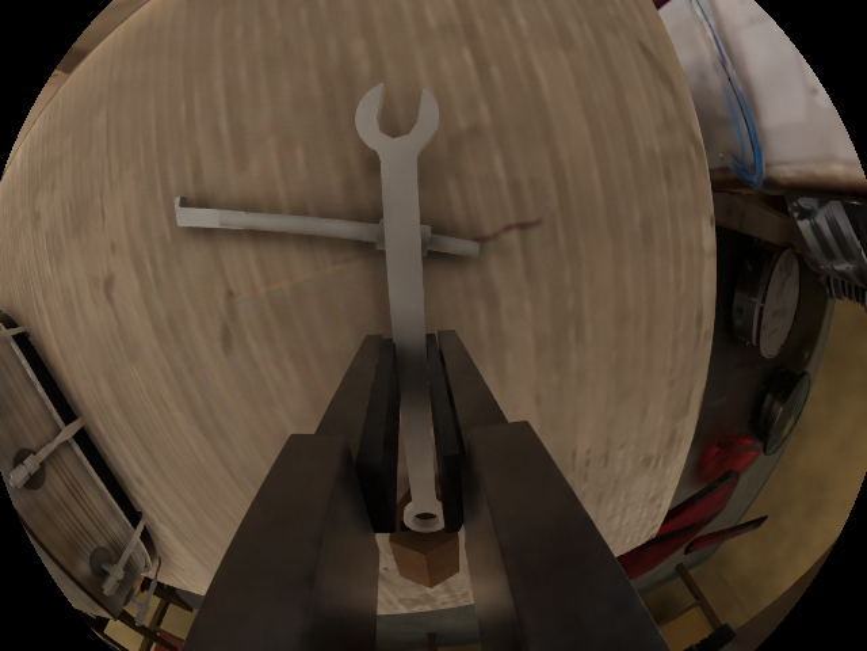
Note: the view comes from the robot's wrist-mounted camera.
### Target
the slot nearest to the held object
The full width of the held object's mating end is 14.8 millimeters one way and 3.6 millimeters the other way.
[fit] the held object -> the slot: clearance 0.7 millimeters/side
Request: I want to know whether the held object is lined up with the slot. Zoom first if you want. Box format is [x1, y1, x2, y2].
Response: [340, 410, 520, 590]
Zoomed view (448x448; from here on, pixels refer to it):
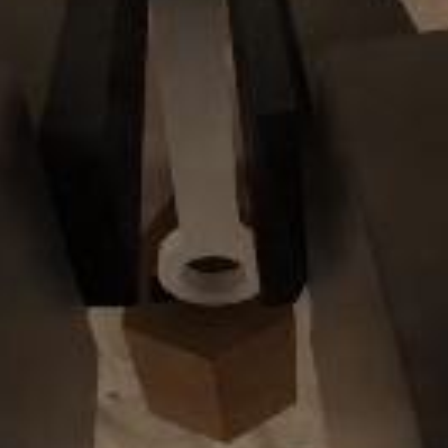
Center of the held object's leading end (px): (217, 295)
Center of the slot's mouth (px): (205, 285)
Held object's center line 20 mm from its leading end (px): (207, 207)
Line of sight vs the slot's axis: 36°
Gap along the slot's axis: 2.1 mm
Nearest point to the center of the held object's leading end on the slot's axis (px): (204, 277)
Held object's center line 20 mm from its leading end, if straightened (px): (204, 205)
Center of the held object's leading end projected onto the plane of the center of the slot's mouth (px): (218, 303)

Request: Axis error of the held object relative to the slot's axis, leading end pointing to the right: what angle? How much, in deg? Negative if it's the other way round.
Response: -1

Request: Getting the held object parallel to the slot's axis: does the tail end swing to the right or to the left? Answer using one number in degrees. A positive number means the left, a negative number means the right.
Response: 1

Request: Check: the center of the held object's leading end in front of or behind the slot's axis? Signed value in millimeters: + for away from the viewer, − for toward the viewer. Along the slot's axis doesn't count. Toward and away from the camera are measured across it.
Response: -3.6

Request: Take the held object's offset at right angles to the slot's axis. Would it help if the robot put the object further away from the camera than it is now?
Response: Yes

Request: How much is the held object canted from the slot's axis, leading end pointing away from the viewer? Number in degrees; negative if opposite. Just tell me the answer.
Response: 1

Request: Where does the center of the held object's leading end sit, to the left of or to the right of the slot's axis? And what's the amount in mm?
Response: 1.4 mm right

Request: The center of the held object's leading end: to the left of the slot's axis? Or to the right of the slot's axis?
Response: Right
